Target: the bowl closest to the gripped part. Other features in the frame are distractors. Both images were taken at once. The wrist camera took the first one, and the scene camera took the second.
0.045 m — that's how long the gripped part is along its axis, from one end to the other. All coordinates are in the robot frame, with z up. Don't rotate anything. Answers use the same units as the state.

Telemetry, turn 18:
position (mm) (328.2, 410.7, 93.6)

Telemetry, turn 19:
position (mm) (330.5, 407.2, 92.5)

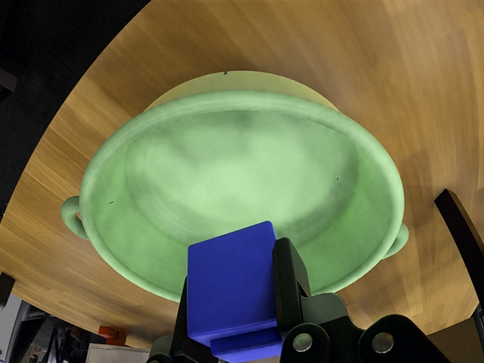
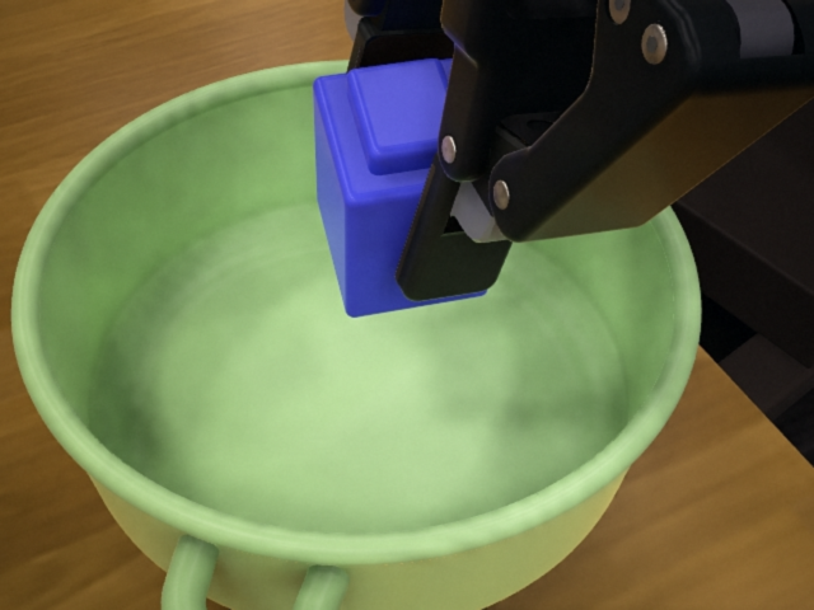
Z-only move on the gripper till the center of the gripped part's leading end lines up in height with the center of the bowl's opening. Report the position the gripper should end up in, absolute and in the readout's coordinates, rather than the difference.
(330.5, 407.2, 88.1)

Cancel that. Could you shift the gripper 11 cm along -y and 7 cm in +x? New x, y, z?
(400.5, 297.2, 92.5)
